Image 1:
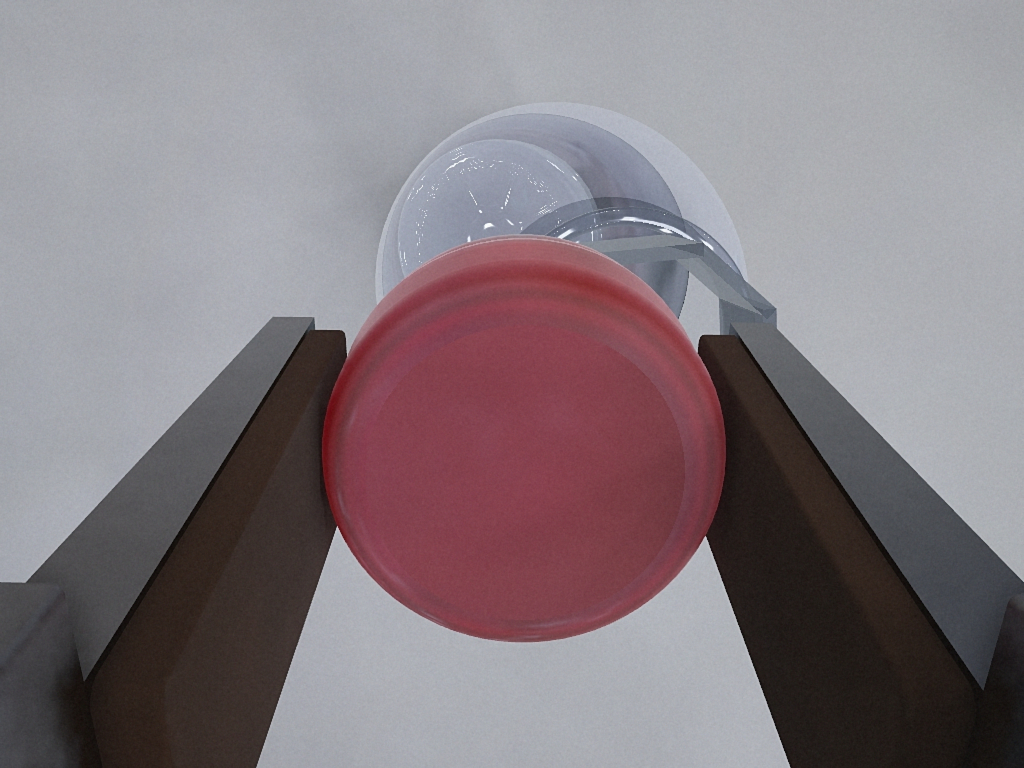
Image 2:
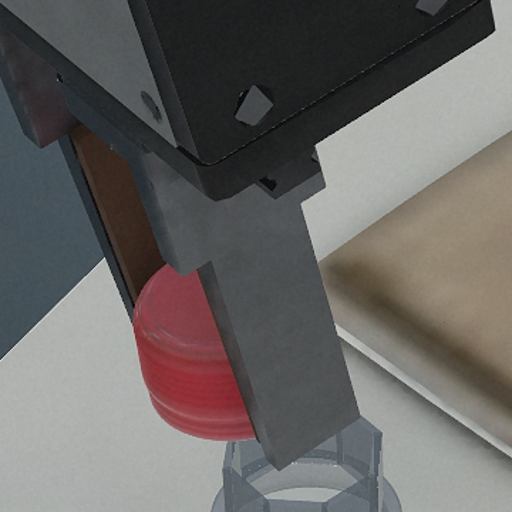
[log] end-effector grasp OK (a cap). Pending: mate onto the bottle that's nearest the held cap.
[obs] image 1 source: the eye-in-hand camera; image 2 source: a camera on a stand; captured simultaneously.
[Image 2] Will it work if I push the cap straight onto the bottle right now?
No. Tilt the cap's back end 7° right, pivoting on its leading end. Shift the cap 8.9 mm right and 11.9 mm toward the camera. Then slide it straight on.
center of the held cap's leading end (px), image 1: [520, 402]
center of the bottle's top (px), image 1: [658, 371]
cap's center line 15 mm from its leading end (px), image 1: [523, 464]
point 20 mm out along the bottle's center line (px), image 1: [722, 423]
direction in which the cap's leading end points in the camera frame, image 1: [0.00, -0.30, 0.95]
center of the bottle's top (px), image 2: [302, 451]
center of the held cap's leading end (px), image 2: [244, 376]
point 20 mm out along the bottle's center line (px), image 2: [298, 360]
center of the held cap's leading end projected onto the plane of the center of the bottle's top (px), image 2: [245, 403]
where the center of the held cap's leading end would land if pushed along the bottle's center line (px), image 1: [514, 387]
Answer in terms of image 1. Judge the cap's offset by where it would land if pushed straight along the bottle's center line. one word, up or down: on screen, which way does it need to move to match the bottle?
up
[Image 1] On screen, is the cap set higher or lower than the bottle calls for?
lower
